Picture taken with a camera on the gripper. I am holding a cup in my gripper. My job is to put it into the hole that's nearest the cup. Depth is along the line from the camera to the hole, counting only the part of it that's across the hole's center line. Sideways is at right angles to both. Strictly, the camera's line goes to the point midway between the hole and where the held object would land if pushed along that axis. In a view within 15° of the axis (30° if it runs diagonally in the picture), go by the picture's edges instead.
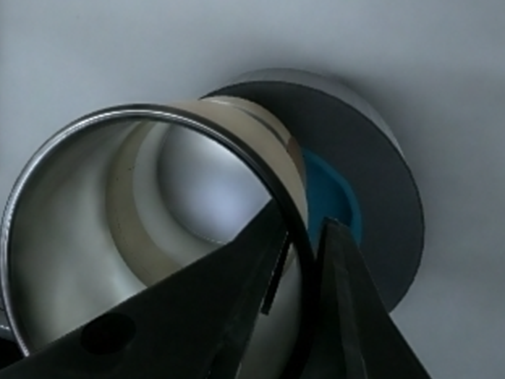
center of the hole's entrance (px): [271, 219]
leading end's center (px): [226, 171]
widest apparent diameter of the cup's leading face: 149 px
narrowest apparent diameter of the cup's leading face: 138 px
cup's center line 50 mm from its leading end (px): [187, 220]
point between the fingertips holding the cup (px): [313, 207]
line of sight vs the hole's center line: 33°
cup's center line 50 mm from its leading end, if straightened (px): [182, 241]
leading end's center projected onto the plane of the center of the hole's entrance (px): [230, 166]
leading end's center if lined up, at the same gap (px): [269, 225]
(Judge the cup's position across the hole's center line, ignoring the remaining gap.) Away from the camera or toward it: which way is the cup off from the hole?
toward
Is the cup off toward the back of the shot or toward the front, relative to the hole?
Toward the front
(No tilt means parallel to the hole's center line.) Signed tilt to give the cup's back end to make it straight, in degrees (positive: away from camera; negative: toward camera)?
+8°
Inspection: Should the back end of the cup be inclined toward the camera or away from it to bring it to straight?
The back end should be inclined 8° away from the camera.
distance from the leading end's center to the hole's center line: 30 mm
